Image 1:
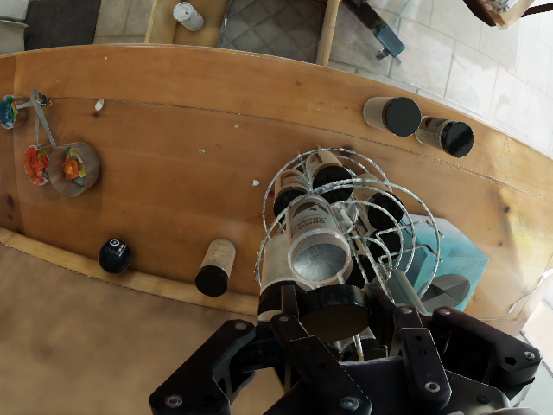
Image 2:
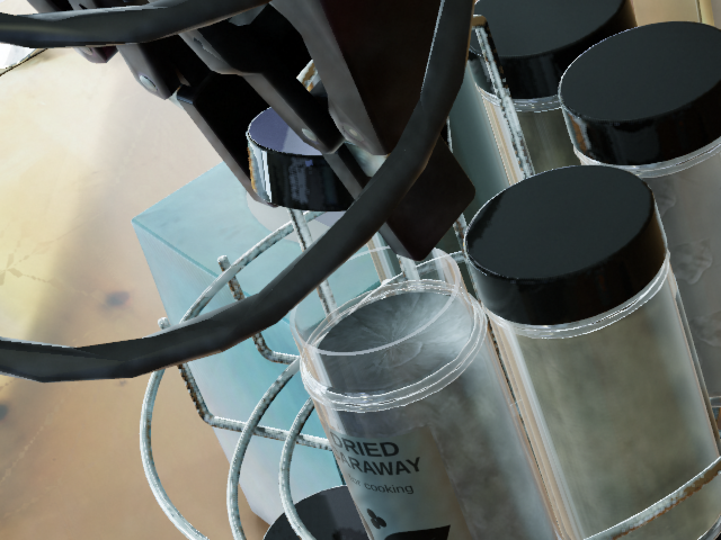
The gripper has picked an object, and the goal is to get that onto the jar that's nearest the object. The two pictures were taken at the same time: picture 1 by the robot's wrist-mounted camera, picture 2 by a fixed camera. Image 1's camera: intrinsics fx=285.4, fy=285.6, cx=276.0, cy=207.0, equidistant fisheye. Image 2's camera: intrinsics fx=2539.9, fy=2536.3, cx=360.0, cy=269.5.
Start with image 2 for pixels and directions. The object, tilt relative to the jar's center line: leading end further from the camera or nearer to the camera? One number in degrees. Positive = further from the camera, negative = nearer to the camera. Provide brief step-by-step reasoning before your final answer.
If it were straight, the object would be seen about 59° from end-on
It's seen about 69° from end-on
Its rear end leans 69 - 59 = 10° further from the camera, so its leading end points nearer to the camera
Final answer: -10

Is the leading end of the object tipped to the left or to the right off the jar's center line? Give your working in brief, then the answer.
Leading end at x=352, y=173
10 mm back along its center line: x=347, y=130
If it were straight, that would be at x=338, y=136
The difference has a component of 10.6 px to the right
At about 4.63 px/mm, that's 10.6 / 4.63 = 2.3 mm
Its rear end leans asin(2.3 / 10) = 13° that way, so its leading end points to the left
Final answer: left

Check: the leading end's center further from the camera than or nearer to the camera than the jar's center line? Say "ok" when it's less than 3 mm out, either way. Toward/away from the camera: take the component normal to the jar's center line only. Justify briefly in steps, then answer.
Image 2: leading end at x=352, y=173, jar at x=374, y=297
Image 1: leading end at x=330, y=306, jar at x=322, y=269
Let g be the gap along the axis, d the offset away from image 2's camera, and s the offset to the right in image 2
s ≈ 5.1 mm
In image 2 it looks 27.1 mm out along the axis: 0.83 g + 0.55 d = 27.1
In image 1 it looks -0.2 mm across the axis (right is positive): 0.69 d - 0.72 s = -0.2
Solving: g = 29.3 mm, d = 5.0 mm
Final answer: further
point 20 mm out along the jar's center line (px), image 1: x=326, y=287
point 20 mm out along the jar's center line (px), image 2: x=347, y=226
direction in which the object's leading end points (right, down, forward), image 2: [0.10, 0.91, 0.39]
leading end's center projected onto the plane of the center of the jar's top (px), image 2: x=391, y=278
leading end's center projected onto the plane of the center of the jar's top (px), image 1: x=324, y=277

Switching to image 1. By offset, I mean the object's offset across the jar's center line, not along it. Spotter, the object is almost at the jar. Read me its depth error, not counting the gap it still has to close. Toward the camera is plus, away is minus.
-7.2 mm

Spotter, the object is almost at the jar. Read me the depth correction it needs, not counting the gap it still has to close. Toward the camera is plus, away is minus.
+7.2 mm
